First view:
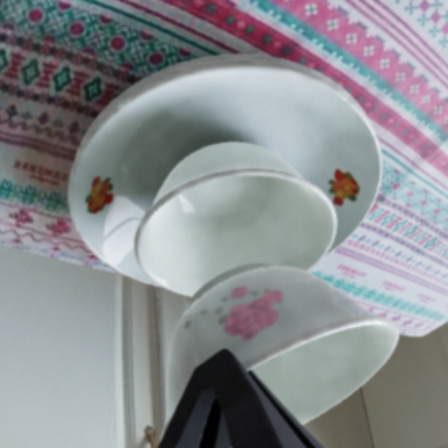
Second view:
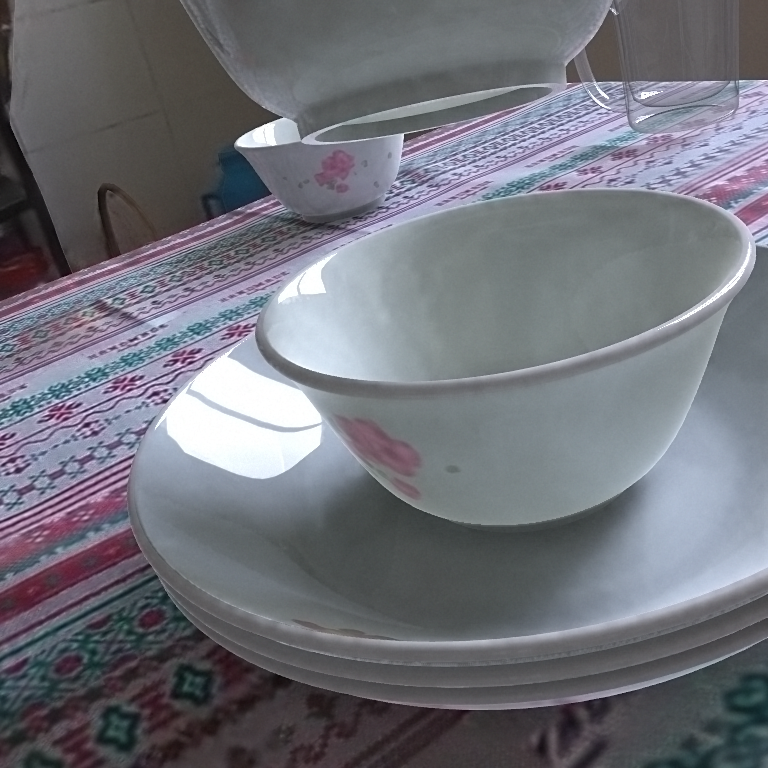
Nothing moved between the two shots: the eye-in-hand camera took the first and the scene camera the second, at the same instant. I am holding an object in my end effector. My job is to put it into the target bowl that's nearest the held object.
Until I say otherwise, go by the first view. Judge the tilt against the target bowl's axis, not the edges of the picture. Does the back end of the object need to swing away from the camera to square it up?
Yes

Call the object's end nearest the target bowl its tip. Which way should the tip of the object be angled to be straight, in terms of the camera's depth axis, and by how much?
Toward the camera, 3°

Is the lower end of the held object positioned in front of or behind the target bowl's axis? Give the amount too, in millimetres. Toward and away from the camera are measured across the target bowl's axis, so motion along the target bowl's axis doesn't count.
in front, 5.1 mm

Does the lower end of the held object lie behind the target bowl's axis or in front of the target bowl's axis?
in front

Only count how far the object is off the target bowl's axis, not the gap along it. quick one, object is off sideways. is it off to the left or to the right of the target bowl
to the left

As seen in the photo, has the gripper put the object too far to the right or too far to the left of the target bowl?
It has put it too far to the left.

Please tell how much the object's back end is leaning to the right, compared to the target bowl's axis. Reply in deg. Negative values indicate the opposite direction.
16

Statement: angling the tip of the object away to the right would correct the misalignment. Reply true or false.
true
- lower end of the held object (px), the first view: [237, 302]
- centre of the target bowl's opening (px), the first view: [238, 247]
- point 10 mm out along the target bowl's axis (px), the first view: [241, 262]
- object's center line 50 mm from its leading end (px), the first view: [283, 393]
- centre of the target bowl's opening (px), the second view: [492, 268]
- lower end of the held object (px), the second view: [432, 116]
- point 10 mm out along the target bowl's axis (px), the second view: [484, 225]
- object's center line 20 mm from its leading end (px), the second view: [414, 12]
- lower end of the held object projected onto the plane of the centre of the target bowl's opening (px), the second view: [465, 280]
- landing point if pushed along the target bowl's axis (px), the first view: [227, 242]
